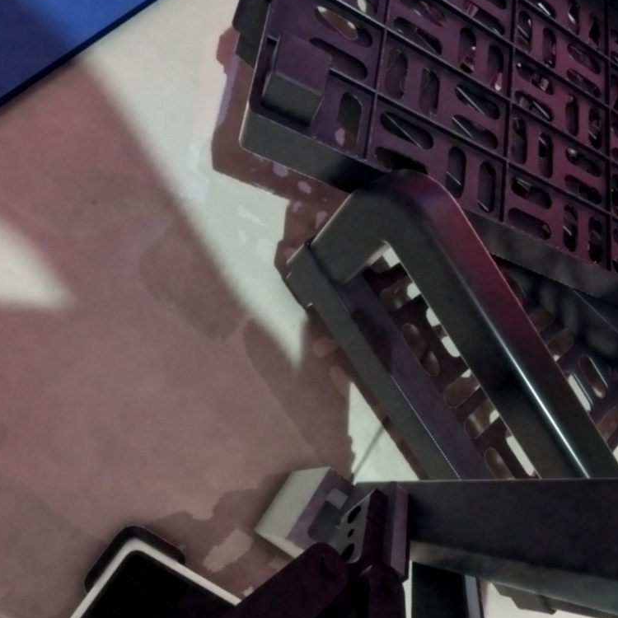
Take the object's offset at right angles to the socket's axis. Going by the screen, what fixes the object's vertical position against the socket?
Bring it lower
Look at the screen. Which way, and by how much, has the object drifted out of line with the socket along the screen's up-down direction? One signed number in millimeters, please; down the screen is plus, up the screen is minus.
-4.7 mm
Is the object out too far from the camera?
Yes
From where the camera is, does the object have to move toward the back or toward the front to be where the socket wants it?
front
